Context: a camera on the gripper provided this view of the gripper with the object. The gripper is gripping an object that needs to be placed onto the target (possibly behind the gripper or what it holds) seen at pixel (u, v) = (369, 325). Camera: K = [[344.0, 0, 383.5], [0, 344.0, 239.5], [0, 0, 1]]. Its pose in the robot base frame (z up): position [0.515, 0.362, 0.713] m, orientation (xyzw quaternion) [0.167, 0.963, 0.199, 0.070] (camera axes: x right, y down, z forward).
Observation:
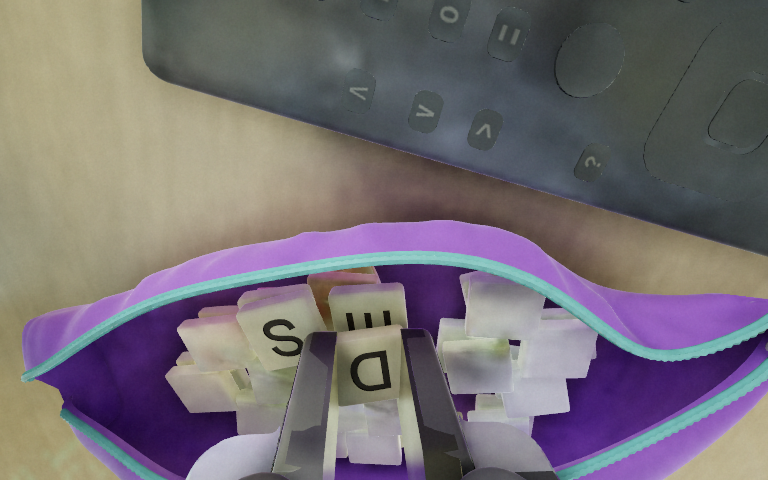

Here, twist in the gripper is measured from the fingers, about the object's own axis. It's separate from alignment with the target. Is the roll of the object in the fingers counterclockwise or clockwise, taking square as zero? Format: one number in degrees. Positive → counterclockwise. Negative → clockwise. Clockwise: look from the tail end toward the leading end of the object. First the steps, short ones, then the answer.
Across its leading end, its midline runs from (331, 365) to (406, 354)
Square in the fingers, that would run from (330, 360) to (406, 359)
So it's rolled about 8° counterclockwise
So: 8
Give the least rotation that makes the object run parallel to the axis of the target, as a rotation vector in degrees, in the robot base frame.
[-2, 9, 0]
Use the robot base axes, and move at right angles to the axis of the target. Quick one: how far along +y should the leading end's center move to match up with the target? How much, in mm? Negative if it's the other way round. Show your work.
Move right ≈ -1.3 mm, along [-0.88, 0.48, 0.00]
Move to the far side ≈ -7.4 mm, along [0.48, 0.88, 0.00]
y: -1.3 × 0.48 + -7.4 × 0.88 = -7.1 mm
So: -7.1
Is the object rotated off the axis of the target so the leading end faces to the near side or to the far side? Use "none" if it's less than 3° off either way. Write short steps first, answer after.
If it were straight, the object would be seen about 44° from end-on
It's seen about 38° from end-on
Its tail end leans 44 - 38 = 6° to the near side, so its leading end points to the far side
So: far side
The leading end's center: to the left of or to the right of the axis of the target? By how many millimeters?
right, 1.3 mm
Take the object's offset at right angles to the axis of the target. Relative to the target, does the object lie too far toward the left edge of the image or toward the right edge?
It lies too far toward the right edge.
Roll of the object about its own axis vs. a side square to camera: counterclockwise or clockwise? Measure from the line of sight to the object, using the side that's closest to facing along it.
counterclockwise
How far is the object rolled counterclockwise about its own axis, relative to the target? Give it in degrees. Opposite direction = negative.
1
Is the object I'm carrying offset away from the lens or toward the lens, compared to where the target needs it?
It's offset away from the lens.
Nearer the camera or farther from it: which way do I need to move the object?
Nearer the camera.
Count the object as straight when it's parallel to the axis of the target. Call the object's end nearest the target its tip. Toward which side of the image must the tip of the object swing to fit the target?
Right
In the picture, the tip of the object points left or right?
left
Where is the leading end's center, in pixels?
(368, 359)
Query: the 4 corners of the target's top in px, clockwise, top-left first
(325, 295), (403, 290), (409, 353), (338, 355)
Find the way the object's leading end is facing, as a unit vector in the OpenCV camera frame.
[-0.06, -0.32, 0.95]
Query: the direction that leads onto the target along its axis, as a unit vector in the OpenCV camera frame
[0.07, -0.41, 0.91]
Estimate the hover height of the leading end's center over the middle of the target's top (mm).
4.1 mm
